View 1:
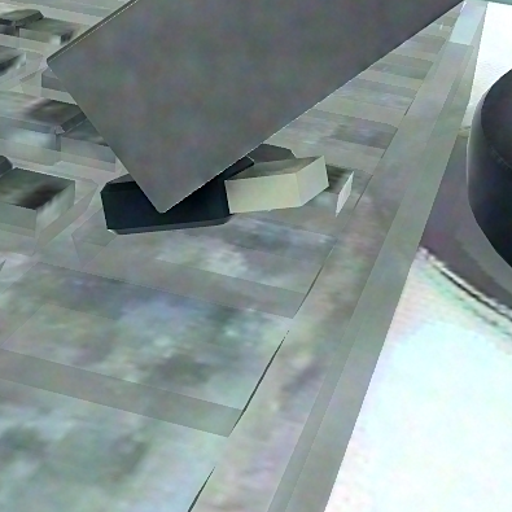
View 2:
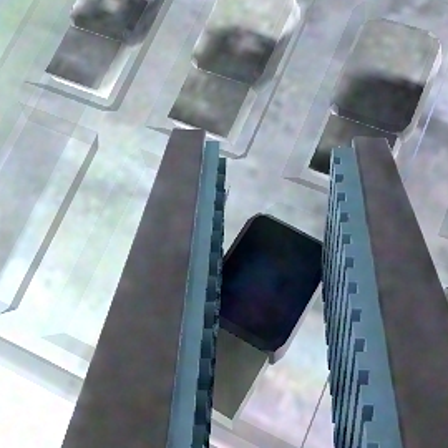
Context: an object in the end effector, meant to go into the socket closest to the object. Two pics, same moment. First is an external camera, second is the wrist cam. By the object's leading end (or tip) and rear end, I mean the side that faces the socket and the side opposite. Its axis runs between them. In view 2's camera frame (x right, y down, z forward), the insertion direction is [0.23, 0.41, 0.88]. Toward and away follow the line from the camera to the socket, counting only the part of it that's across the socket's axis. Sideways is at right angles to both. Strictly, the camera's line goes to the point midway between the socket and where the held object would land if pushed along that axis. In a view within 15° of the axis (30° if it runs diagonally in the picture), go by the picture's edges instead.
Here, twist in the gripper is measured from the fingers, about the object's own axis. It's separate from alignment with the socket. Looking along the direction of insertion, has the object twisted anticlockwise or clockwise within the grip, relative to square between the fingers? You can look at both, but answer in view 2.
clockwise
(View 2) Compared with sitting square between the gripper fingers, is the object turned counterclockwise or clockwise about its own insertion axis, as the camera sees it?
Clockwise
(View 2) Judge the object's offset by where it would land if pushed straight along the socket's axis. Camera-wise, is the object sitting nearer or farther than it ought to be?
farther
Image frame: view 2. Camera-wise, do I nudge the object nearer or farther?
nearer
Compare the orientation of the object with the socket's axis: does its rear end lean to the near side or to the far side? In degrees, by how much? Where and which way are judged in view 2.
Near side, 8°
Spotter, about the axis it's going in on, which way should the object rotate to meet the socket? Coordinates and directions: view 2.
Counterclockwise
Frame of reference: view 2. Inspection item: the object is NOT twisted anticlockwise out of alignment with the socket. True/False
True
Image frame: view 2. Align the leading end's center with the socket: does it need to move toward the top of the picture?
Yes
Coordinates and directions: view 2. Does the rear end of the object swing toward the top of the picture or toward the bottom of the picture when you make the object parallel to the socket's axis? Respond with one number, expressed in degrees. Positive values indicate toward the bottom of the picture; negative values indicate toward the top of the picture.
20
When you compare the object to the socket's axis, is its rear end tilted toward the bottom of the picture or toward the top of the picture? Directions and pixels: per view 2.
Up
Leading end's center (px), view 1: (219, 215)
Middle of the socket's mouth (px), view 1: (209, 236)
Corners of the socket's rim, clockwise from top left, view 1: (66, 238), (126, 187), (340, 235), (307, 294)
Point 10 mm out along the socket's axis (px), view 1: (216, 172)
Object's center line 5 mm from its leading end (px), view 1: (212, 180)
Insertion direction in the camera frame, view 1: [-0.14, 0.93, 0.33]
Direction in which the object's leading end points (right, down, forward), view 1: [0.16, 0.98, 0.12]
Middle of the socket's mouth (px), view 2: (282, 323)
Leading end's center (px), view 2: (247, 323)
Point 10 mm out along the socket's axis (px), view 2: (266, 314)
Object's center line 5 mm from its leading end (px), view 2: (248, 310)
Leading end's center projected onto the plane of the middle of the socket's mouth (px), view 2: (257, 328)
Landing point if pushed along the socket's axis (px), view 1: (215, 249)
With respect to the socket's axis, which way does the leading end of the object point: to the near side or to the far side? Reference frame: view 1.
Near side
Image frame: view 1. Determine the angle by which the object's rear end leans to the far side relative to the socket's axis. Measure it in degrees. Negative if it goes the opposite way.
14
